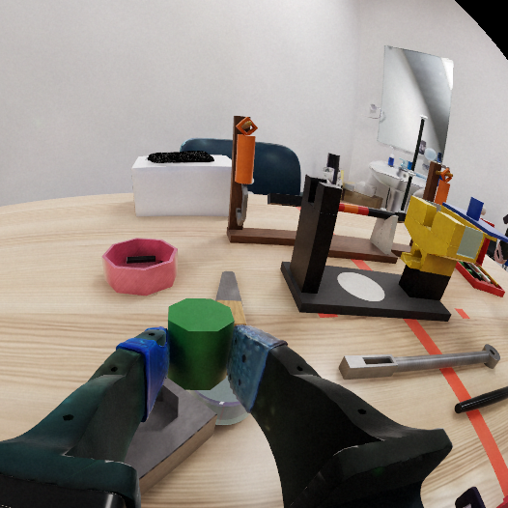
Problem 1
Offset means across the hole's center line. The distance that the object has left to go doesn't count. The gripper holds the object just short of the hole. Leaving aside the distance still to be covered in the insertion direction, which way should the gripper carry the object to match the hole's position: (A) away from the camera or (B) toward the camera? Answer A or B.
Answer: A

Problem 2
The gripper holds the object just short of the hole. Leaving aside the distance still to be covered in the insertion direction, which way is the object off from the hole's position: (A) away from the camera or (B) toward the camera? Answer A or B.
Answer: B

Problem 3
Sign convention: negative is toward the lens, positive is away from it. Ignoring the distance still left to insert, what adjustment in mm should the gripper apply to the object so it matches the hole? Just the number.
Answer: 2.6

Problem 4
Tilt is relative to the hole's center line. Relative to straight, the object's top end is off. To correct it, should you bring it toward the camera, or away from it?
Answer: toward

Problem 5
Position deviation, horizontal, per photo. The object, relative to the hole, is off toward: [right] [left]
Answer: Right

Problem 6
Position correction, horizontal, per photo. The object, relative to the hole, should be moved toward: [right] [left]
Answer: Left
